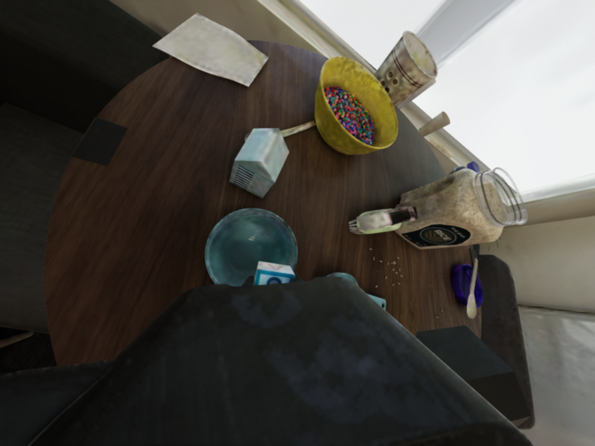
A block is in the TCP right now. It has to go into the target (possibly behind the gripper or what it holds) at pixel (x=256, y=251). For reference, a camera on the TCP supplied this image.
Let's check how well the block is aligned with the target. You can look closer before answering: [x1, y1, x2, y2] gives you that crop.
[140, 176, 410, 446]
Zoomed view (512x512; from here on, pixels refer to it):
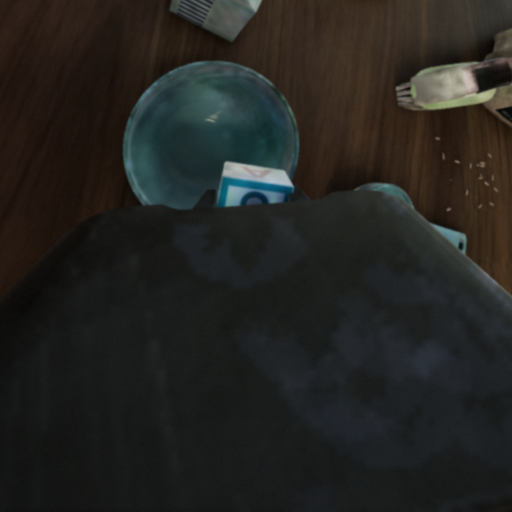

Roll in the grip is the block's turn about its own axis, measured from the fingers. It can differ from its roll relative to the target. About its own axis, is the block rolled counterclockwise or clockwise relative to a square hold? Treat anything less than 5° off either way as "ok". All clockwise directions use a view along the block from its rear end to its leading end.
Clockwise

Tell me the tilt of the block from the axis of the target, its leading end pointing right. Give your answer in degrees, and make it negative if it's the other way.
15

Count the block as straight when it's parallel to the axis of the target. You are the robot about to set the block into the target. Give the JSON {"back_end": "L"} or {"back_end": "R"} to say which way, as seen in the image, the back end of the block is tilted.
{"back_end": "L"}

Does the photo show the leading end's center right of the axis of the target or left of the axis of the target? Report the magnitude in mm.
Right, 13 mm

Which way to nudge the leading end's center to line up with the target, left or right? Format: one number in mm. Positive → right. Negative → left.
-13

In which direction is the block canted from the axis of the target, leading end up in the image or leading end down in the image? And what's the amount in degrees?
Up, 14°

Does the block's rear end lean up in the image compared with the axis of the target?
No

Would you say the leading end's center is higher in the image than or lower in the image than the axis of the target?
Lower

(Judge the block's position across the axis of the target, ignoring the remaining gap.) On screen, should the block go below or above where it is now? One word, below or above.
above

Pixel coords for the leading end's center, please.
(249, 196)

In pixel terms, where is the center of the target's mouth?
(220, 142)

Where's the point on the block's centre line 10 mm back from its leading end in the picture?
(250, 202)

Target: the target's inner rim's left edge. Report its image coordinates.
(127, 138)

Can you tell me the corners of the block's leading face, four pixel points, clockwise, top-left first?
(225, 160), (285, 169), (274, 230), (213, 223)

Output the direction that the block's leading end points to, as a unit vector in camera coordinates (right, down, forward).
[-0.17, 0.01, 0.99]

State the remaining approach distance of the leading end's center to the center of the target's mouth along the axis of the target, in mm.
Can't tell exactly when looking along the axis: about 7 to 27 mm. A side view would help.

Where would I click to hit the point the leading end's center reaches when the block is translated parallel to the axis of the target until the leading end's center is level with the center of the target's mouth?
(242, 195)

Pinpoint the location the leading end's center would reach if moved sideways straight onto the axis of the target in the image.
(226, 140)

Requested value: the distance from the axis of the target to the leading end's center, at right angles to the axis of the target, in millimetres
29 mm
